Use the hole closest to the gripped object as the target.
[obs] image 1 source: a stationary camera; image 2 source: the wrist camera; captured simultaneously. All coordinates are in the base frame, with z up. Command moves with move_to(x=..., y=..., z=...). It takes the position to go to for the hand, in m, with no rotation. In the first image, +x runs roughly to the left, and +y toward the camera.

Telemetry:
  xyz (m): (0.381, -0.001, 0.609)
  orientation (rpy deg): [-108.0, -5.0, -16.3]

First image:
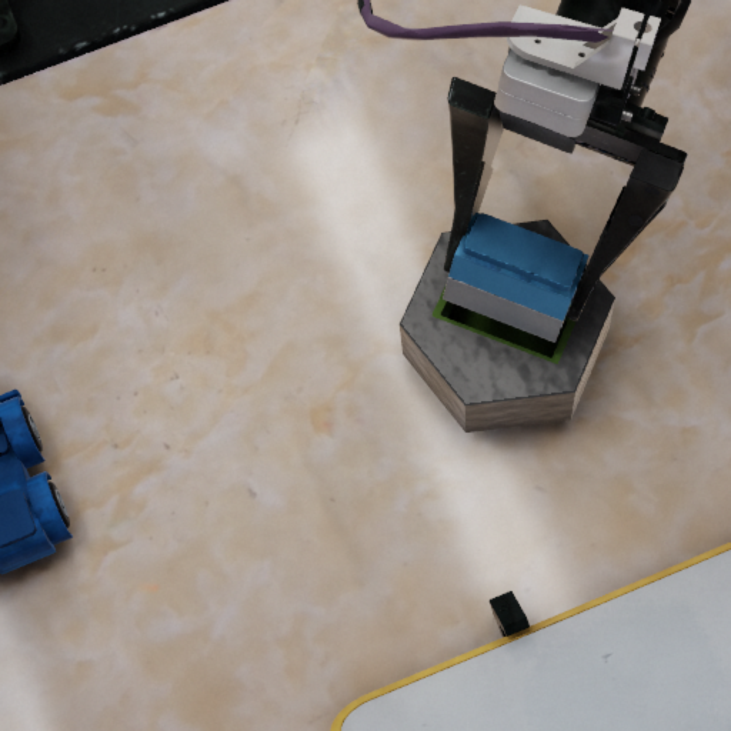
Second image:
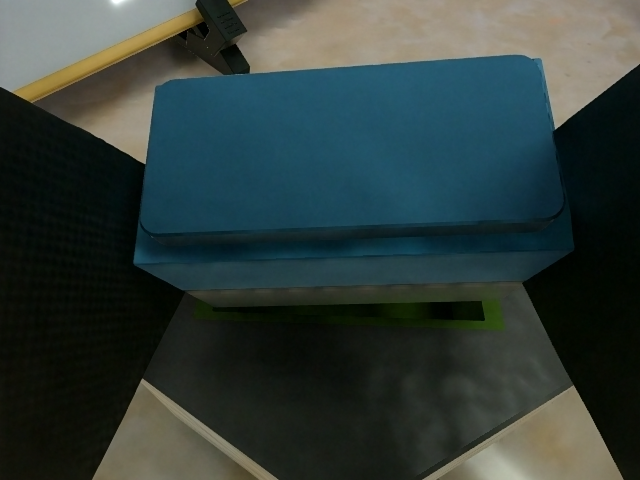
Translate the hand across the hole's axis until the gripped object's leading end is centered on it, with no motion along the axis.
move_to(x=0.381, y=0.001, z=0.609)
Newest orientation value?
[-108.0, -5.0, -16.3]
